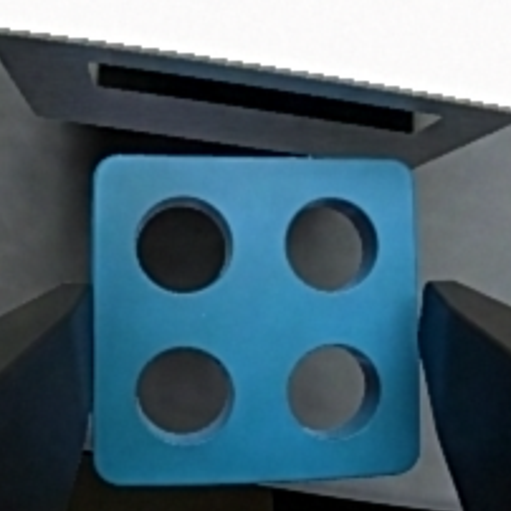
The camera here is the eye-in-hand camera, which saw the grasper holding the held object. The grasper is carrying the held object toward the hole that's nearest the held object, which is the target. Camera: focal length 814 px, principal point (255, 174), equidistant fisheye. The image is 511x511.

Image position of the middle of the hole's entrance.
(263, 99)

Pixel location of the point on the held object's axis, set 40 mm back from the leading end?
(256, 448)

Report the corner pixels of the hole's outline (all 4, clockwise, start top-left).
(87, 61), (443, 116), (413, 134), (94, 86)

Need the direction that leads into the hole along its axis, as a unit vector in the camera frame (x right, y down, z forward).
[0.12, -0.98, 0.15]

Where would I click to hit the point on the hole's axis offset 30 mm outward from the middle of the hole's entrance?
(236, 310)

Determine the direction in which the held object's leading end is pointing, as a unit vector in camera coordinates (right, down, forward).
[-0.01, -0.98, 0.18]

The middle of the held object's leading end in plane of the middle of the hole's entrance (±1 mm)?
No

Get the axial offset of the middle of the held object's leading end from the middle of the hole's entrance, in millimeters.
9.1 mm

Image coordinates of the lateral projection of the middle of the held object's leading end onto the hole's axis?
(255, 162)

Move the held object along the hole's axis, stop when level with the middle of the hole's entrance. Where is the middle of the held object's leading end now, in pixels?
(261, 99)

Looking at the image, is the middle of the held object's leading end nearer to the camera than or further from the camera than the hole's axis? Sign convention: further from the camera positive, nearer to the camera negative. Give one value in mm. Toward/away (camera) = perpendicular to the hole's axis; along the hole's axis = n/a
0.2

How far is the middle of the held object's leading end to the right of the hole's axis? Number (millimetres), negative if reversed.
-0.2

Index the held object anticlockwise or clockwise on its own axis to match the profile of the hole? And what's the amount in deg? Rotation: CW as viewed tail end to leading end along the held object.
0°

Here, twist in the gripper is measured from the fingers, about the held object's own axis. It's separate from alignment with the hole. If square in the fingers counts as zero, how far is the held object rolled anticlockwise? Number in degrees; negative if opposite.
-6

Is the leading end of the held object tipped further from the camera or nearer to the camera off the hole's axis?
Further

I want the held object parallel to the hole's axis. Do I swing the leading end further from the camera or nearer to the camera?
Nearer

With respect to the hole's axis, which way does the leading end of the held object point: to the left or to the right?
Left

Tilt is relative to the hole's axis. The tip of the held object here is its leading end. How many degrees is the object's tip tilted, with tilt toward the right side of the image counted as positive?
-8°
